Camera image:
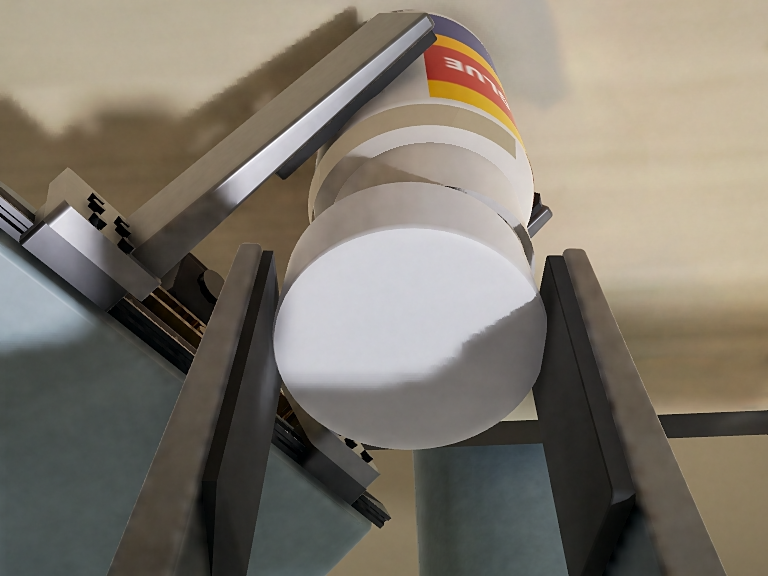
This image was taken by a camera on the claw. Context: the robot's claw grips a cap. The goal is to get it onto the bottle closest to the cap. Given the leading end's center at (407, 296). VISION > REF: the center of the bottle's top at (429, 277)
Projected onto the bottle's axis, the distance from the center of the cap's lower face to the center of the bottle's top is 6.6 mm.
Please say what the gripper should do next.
Swing the cap's tail end 8° away from the camera, pivoting on its leading end. Shift the cap 5.1 mm right. Then slide it straight on.
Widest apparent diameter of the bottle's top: 210 px
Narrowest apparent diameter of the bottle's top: 166 px
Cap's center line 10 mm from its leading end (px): (408, 322)
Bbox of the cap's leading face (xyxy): [285, 182, 530, 390]
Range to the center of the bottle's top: 14.8 cm
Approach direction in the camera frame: [0.00, -0.63, 0.77]
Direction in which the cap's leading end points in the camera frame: [0.00, -0.52, 0.86]
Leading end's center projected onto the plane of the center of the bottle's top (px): (406, 277)
